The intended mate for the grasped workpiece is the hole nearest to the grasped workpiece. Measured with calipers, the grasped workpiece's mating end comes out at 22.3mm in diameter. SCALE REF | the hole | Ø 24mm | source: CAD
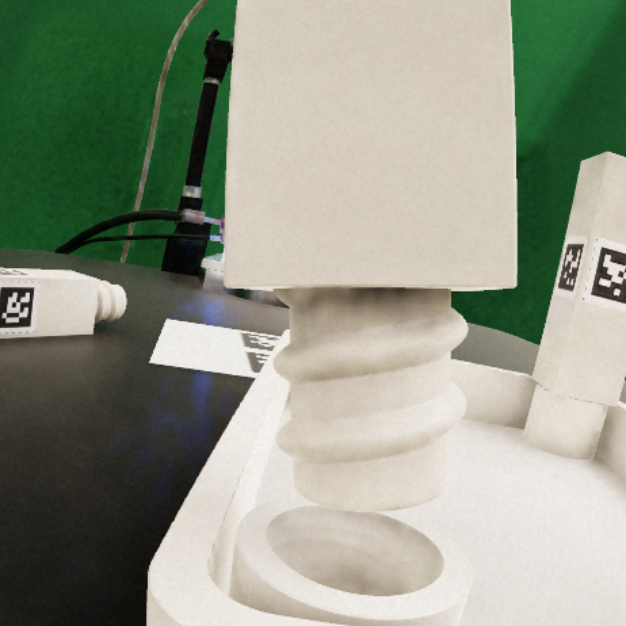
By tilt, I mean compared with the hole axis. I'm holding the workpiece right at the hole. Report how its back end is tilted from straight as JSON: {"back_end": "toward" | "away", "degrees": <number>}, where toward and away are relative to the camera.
{"back_end": "away", "degrees": 4}
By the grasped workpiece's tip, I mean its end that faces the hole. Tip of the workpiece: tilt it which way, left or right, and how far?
12° to the left
